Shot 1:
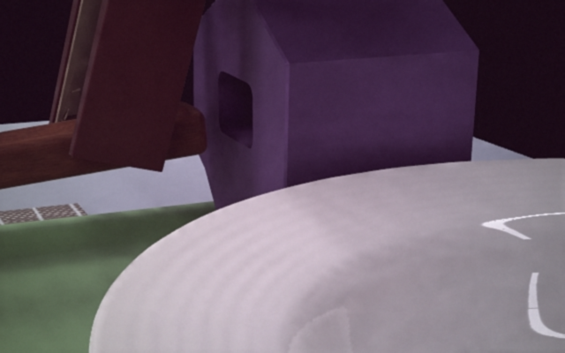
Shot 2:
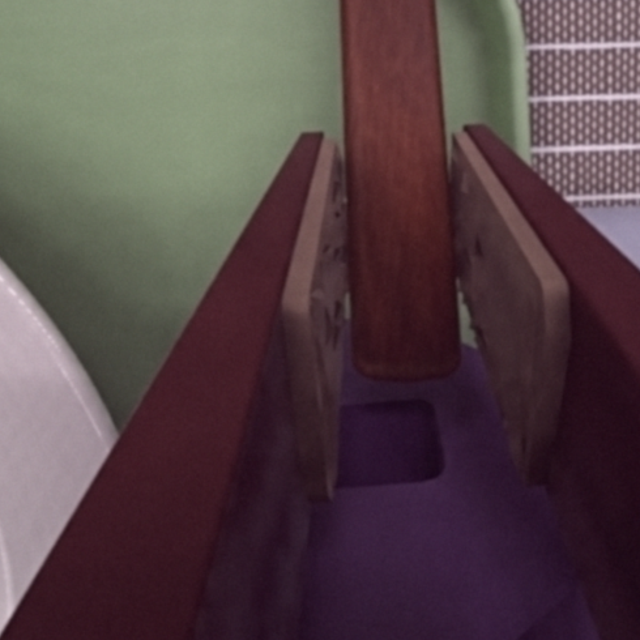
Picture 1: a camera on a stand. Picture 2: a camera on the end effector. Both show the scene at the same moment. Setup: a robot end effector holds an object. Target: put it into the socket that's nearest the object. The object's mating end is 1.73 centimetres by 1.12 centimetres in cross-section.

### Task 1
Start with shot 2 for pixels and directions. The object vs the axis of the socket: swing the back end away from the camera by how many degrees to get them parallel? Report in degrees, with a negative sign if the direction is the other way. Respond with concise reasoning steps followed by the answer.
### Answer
If it were straight, the object would be seen about 59° from end-on
It's seen about 64° from end-on
Its back end leans 64 - 59 = 5° away from the camera, so its leading end points towards the camera
Final answer: -5
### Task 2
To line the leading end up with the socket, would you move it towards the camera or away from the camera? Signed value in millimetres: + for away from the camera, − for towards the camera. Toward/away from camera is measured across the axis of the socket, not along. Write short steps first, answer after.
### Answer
Shot 2: leading end at [407, 372], socket at [363, 439]
Shot 1: leading end at [201, 125], socket at [235, 108]
Let g be the gap along the axis, d the offset away from shot 2's camera, and s the offset to the right in shot 2
s ≈ 7.6 mm
In shot 2 it looks 7.9 mm out along the axis: 0.8 g + 0.6 d - 0.04 s = 7.9
In shot 1 it looks 3.6 mm across the axis (down is positive): 0.98 d - 0.18 s = 3.6
Solving: g = 6.5 mm, d = 5.1 mm
Final answer: -5.1
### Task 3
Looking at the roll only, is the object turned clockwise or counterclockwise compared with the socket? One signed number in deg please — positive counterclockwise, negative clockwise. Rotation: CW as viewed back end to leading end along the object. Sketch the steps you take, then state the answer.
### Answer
Across its leading end, its midline runs from [361, 374] to [454, 370]
Matched to the socket, that would run from [361, 374] to [453, 369]
So it's rolled about 1° clockwise
Final answer: -1
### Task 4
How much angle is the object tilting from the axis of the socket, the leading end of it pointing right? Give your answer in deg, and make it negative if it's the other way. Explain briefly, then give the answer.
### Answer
Leading end at [407, 372]
50 mm back along its center line: [390, 56]
If it were straight, that would be at [381, 52]
The difference has a component of 10.9 px right
At about 6.5 px/mm, that's 10.9 / 6.5 = 1.7 mm
Its back end leans asin(1.7 / 50) = 2° that way, so its leading end points left
Final answer: -2
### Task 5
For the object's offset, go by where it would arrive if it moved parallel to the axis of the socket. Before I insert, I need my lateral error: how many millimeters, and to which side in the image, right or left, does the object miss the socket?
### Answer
7.6 mm, right
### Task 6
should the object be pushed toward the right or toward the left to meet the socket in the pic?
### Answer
toward the left
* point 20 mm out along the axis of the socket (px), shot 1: [163, 115]
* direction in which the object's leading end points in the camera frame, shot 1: [0.91, -0.18, 0.37]
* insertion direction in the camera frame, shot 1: [0.90, -0.11, 0.42]
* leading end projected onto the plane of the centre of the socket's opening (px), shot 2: [410, 411]
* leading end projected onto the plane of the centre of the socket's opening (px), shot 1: [224, 123]
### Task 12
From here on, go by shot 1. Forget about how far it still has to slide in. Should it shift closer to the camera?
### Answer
Yes
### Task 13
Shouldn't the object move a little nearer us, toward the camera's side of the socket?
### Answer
Yes
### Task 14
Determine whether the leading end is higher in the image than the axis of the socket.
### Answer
no
